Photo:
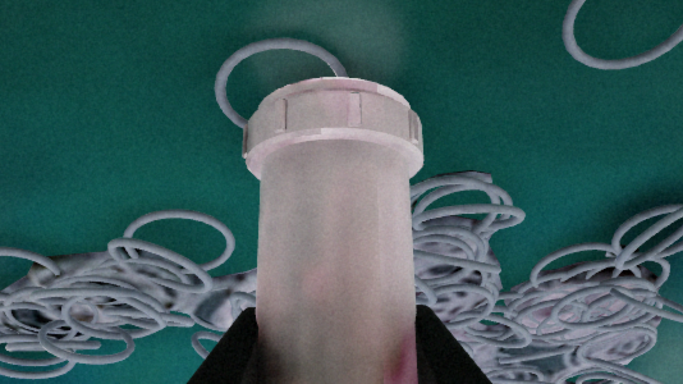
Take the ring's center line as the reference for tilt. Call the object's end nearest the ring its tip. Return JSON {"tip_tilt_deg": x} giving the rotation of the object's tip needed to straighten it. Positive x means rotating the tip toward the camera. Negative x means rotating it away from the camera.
{"tip_tilt_deg": -19}
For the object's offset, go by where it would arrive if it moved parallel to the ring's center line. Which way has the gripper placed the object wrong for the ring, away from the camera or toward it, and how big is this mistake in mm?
Toward the camera, 0.8 mm.
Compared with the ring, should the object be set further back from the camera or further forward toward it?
Further back
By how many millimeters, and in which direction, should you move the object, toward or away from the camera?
0.8 mm away from the camera
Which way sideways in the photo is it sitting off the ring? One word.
right
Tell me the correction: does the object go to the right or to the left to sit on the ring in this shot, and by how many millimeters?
To the left, 9.0 millimeters
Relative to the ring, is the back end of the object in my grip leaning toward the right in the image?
No
